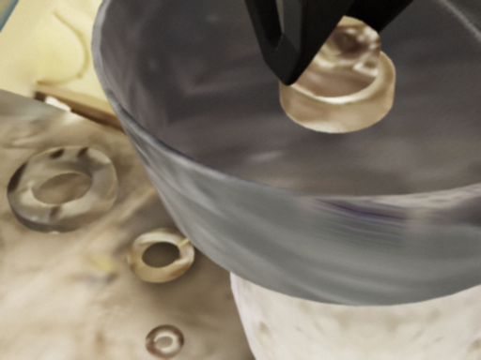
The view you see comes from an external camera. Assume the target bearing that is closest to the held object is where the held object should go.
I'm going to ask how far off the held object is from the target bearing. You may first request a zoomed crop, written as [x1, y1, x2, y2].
[200, 0, 430, 230]
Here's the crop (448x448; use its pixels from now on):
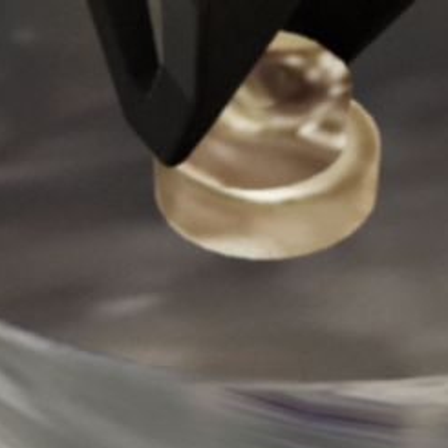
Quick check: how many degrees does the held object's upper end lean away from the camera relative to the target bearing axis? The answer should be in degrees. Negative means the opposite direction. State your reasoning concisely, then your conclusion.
If it were straight, the held object would be seen about 53° from end-on
It's seen about 53° from end-on
Its upper end leans 53 - 53 = 0°
So: 0
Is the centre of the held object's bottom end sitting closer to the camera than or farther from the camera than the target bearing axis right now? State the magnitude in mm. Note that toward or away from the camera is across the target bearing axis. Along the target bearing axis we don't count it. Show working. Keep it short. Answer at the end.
Bottom at (252, 130), target bearing at (265, 141)
Gap along the axis ≈ 0.5 mm
Pushed straight on, it lands at (252, 132)
Its miss has a component of 9.7 px farther from the camera
Scale that way ≈ 3.4 px/mm
Offset = 9.7 / 3.4 = 2.9 mm
So: 2.9 mm farther
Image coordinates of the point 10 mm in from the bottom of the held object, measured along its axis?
(253, 84)
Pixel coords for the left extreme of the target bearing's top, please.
(152, 143)
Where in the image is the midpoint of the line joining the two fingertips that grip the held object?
(234, 96)
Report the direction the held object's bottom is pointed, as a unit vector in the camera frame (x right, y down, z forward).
[0.06, 0.71, 0.70]
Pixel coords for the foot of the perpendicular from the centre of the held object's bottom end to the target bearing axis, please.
(265, 139)
